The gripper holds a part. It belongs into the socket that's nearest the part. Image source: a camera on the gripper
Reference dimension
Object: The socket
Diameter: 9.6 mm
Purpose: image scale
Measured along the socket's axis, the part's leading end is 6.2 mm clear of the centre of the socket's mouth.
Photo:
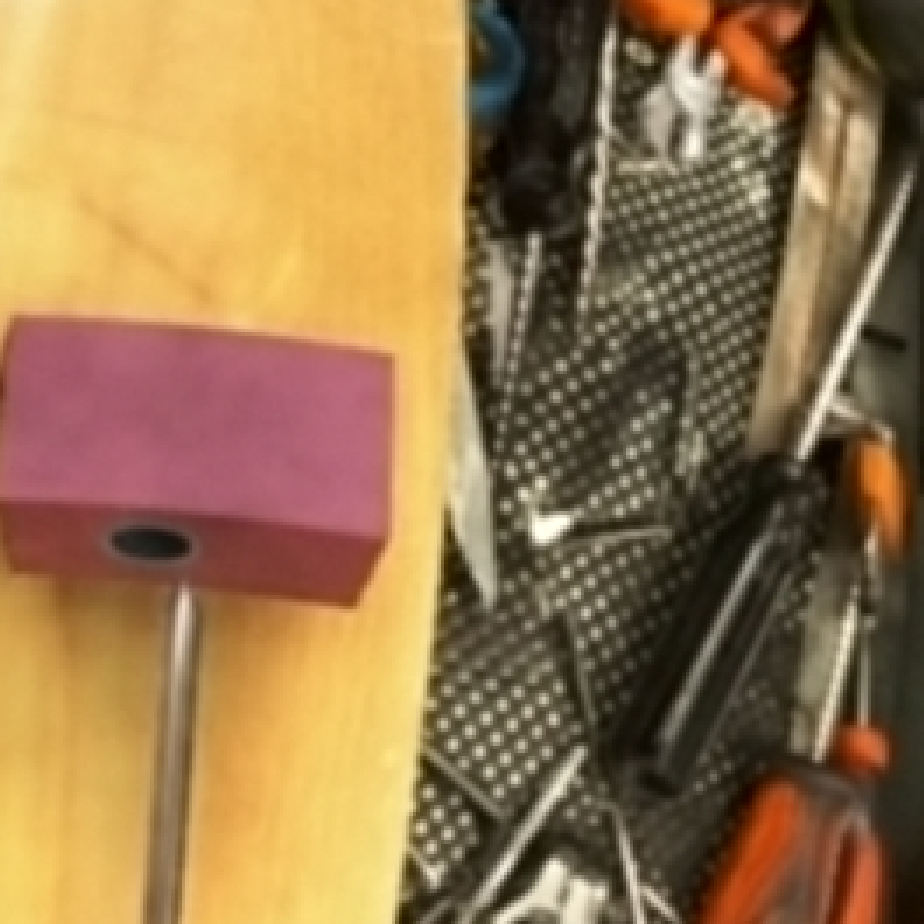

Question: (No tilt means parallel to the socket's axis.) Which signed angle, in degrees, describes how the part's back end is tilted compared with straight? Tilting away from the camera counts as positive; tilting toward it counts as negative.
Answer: +7°
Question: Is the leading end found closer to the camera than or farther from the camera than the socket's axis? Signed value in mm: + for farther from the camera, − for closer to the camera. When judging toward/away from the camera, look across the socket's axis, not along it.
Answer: -3.3
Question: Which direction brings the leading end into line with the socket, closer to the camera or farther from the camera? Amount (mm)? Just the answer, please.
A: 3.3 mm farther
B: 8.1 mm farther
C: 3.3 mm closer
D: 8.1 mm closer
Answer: A
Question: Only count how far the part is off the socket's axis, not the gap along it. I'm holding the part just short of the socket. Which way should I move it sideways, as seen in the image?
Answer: Left.
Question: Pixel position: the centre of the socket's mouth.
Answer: (151, 544)
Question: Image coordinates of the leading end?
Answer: (183, 580)
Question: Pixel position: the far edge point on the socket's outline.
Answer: (150, 560)
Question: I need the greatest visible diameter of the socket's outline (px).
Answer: 82 px
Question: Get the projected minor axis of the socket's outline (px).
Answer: 32 px
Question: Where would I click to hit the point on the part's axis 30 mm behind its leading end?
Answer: (167, 822)
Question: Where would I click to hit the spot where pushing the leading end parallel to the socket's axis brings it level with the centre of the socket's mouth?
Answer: (186, 536)
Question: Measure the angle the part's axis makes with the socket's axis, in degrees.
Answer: 7 deg
